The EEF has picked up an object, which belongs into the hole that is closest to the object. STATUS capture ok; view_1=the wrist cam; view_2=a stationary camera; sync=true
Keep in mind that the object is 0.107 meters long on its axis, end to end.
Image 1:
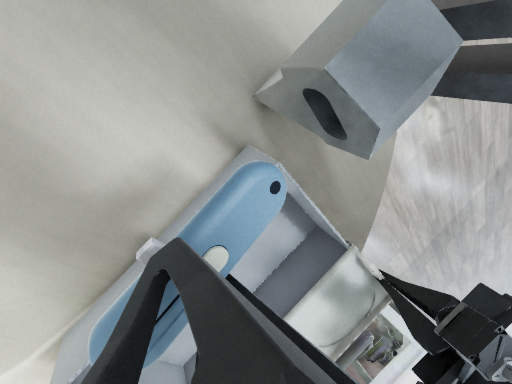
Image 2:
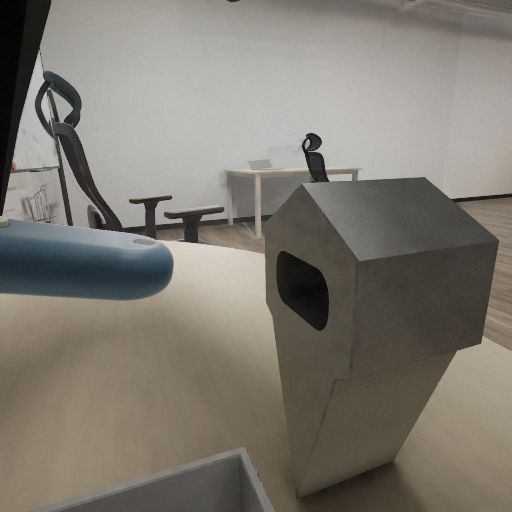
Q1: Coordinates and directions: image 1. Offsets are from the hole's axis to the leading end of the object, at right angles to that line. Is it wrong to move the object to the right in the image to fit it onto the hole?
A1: Yes
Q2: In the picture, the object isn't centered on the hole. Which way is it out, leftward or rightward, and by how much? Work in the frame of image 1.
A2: Rightward, 1.2 mm
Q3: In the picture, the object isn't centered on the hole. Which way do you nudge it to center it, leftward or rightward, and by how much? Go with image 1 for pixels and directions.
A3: Leftward, 1.2 mm
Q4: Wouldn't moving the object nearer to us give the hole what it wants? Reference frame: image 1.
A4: No
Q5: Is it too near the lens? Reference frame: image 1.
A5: Yes
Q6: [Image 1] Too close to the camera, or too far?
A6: Too close.
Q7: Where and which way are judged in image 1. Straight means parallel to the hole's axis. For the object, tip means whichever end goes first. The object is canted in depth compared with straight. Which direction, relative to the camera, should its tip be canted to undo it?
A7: Toward the camera
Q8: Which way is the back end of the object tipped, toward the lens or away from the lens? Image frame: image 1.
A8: Toward the lens
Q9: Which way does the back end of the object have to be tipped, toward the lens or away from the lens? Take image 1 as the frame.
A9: Away from the lens
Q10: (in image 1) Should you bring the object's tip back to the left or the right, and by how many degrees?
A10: The right, 2°
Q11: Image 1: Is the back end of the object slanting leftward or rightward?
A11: It slants rightward.
